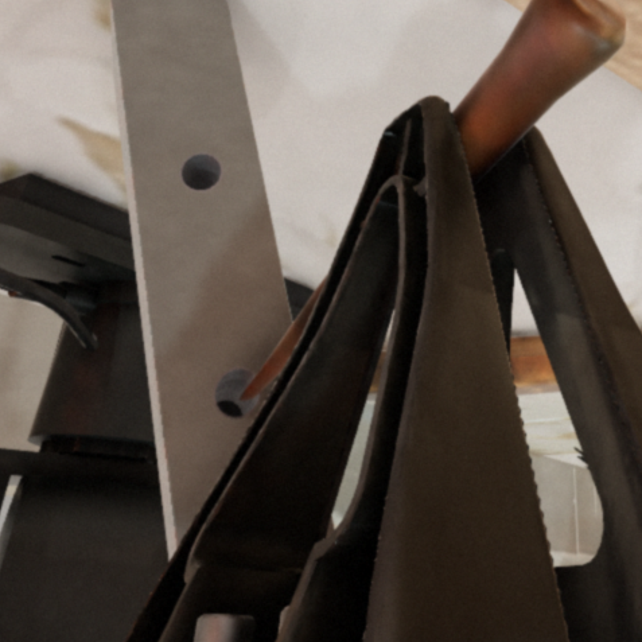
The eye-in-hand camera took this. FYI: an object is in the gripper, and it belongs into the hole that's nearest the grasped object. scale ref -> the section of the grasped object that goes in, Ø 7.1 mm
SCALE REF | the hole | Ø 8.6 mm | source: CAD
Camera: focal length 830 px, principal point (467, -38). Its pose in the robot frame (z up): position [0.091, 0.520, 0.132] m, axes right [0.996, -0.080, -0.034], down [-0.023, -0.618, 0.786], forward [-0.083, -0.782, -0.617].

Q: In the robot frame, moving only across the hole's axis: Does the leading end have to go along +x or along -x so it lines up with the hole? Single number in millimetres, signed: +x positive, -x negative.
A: -1.5
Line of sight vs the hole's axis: 10.5°
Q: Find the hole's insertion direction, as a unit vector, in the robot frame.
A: [-0.38, -0.93, 0.00]
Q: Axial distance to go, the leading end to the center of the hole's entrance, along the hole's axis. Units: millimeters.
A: Hard to tell from nearly end-on: about 0 to 20 mm. A side view would settle it.
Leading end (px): (246, 398)
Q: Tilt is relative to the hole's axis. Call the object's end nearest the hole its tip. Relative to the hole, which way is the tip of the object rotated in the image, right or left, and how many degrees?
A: Left, 17.4 degrees
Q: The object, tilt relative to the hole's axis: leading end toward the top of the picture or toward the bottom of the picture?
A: Down
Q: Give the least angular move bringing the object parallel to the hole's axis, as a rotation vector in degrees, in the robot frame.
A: [18, -7, 17]
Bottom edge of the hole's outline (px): (234, 417)
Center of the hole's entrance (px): (237, 392)
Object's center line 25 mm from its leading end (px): (307, 329)
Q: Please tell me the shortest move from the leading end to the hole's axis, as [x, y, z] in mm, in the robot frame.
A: [-1.5, 0.6, -1.5]
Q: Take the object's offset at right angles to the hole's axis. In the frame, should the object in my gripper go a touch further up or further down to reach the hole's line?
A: up
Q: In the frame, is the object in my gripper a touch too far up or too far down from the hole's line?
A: down
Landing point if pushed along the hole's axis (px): (244, 401)
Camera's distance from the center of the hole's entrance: 19.2 cm
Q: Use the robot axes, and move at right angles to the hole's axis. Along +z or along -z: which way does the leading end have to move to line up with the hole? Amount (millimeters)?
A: 1.5 mm -z
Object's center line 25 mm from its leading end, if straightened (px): (260, 372)
